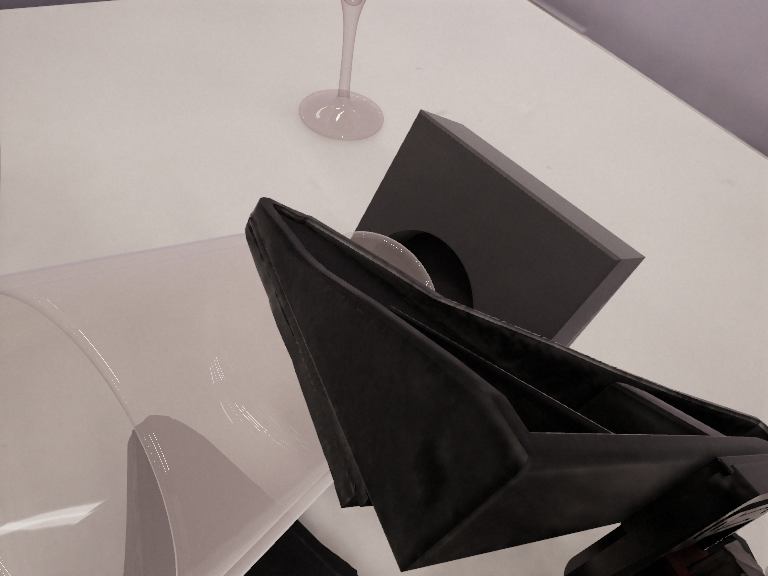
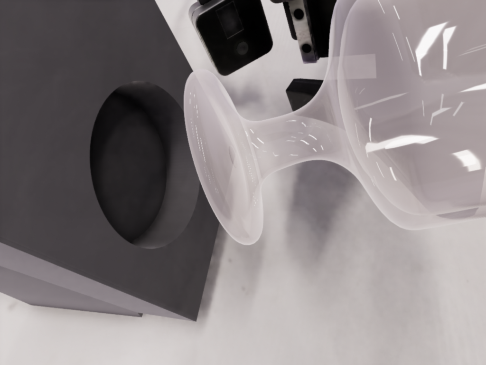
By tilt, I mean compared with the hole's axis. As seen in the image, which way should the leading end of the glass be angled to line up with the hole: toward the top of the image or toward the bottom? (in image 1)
bottom
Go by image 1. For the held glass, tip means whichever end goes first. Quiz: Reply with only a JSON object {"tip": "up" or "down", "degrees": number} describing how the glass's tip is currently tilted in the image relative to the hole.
{"tip": "up", "degrees": 10}
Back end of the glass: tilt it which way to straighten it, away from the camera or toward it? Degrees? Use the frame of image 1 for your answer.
Away from the camera, 11°
